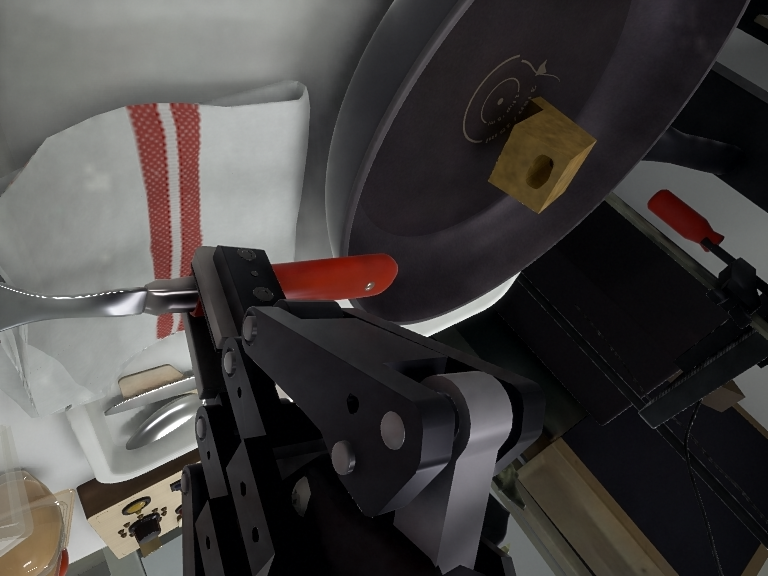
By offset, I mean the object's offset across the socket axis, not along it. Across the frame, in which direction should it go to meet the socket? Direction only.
right
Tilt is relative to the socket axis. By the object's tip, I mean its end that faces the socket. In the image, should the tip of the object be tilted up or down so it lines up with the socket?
up
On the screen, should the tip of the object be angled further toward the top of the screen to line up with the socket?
Yes
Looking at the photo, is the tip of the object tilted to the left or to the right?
To the right.
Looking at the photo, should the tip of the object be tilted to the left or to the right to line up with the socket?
To the left.
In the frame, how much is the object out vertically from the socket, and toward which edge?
1.8 mm, toward the top edge
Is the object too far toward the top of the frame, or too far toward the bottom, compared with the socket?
Too far toward the top
